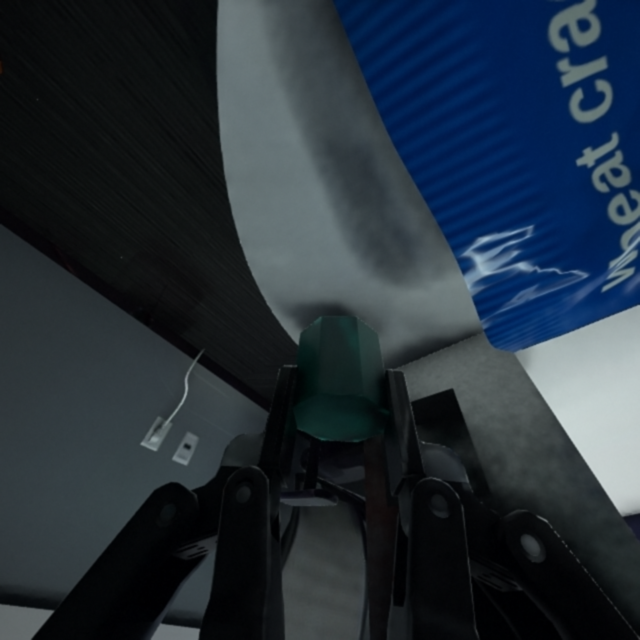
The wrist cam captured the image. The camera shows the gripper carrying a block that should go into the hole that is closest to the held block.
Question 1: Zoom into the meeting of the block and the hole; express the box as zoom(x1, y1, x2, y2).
zoom(220, 220, 570, 570)
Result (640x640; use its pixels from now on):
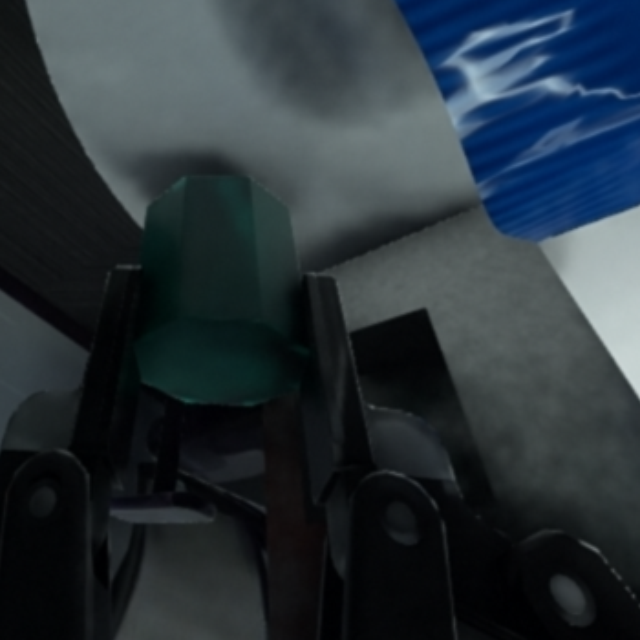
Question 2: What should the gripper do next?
Tilt the block's tail end 8° up in the image, pivoting on its leading end. Move the block 19.5 mm toward the camera. Then push it straight in.
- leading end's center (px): (268, 319)
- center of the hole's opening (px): (369, 410)
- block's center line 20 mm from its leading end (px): (213, 286)
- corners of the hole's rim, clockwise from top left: (290, 351), (425, 305), (497, 504), (305, 528)
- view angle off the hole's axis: 33°
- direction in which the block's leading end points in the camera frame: [0.74, 0.52, 0.43]
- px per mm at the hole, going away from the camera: 4.1
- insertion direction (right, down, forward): [0.66, 0.62, 0.42]
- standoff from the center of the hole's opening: 24.2 mm
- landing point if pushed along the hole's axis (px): (319, 362)
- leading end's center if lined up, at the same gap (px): (315, 364)
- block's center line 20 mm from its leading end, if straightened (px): (219, 277)
